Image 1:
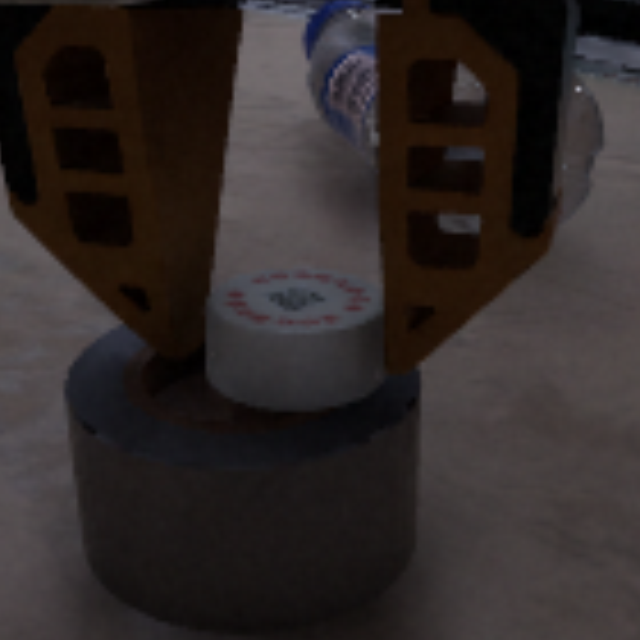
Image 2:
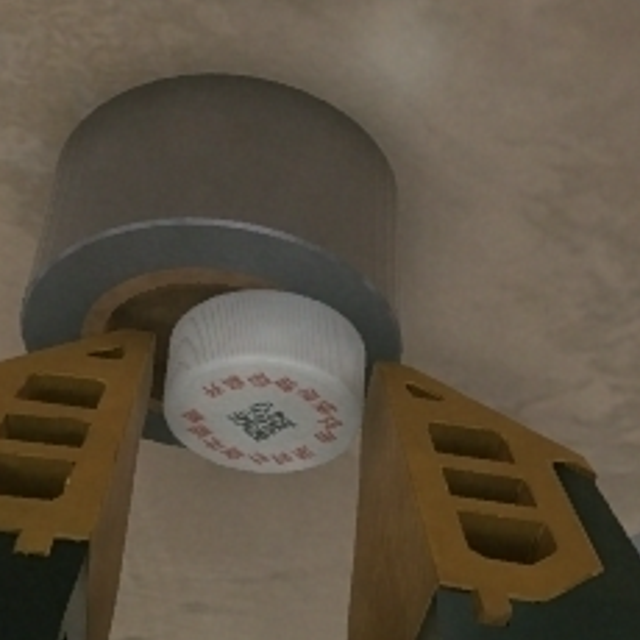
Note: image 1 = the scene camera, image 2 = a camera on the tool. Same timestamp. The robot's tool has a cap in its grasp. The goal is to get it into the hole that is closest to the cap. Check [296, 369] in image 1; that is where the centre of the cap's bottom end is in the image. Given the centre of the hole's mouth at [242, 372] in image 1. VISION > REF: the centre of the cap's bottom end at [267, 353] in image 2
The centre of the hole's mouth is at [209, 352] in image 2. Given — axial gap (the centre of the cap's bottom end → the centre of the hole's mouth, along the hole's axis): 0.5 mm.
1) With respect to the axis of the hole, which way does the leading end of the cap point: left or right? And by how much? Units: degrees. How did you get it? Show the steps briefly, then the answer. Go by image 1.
Leading end at [296, 369]
10 mm back along its center line: [296, 314]
If it were straight, that would be at [296, 314]
The difference has a component of 0.1 px left
At about 6.07 px/mm, that's 0.1 / 6.07 = 0.0 mm
Its rear end leans asin(0.0 / 10) = 0° that way
So: 0°
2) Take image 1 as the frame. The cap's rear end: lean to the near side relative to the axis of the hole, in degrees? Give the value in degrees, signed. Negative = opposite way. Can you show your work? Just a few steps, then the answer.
If it were straight, the cap would be seen about 63° from end-on
It's seen about 64° from end-on
Its rear end leans 64 - 63 = 1° to the far side, so its leading end points to the near side
So: -1
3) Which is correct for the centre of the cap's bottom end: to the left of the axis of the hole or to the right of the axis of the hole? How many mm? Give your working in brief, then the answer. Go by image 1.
Leading end at [296, 369], hole at [242, 372]
Gap along the axis ≈ 0.5 mm
Pushed straight in, it lands at [296, 372]
Its miss has a component of 54.5 px right
Scale that way ≈ 5.94 px/mm
Offset = 54.5 / 5.94 = 9.2 mm
So: right, 9.2 mm
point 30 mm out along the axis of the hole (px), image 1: [238, 202]
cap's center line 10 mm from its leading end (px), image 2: [262, 405]
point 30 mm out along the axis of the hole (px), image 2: [190, 522]
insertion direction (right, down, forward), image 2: [0.08, -0.78, 0.62]
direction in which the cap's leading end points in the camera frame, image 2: [0.09, -0.76, 0.65]
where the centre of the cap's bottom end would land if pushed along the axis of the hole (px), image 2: [267, 350]
